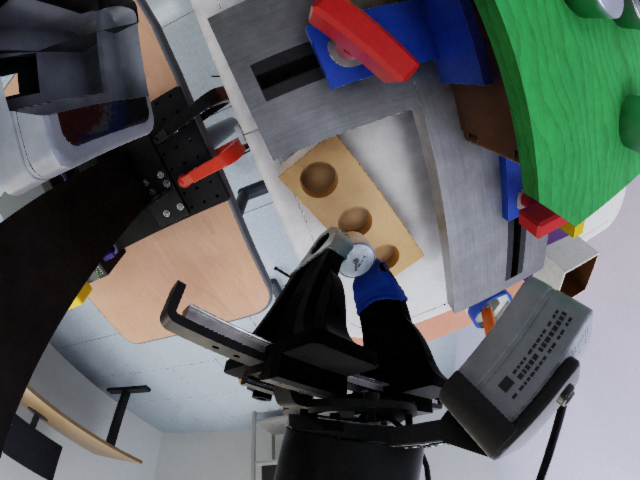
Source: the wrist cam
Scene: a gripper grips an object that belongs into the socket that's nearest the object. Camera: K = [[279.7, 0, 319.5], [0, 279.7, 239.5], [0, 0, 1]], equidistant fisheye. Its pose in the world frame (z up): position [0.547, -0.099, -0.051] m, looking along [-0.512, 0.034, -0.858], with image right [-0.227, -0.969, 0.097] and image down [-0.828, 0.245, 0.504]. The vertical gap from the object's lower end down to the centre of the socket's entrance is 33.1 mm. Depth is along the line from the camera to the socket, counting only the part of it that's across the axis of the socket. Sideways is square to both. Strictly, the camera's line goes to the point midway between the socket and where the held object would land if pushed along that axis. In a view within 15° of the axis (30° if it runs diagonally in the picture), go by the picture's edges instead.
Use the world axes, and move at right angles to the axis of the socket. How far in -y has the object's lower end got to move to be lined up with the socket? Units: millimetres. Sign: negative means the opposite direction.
10.6

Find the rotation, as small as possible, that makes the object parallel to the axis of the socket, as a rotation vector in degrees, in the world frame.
[-6, -1, 0]

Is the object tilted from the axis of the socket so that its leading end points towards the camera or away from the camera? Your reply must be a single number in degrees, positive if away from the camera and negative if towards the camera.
0

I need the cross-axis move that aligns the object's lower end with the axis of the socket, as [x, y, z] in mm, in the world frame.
[-1.5, -10.6, 0.0]

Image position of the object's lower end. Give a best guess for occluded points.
(349, 248)

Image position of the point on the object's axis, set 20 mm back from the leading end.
(359, 265)

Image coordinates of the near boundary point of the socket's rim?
(349, 207)

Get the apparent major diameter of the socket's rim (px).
35 px

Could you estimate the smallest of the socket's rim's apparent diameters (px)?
30 px

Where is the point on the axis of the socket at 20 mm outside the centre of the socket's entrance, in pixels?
(361, 236)

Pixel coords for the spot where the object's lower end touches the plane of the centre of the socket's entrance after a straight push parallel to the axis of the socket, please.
(340, 224)

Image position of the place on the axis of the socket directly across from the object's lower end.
(366, 246)
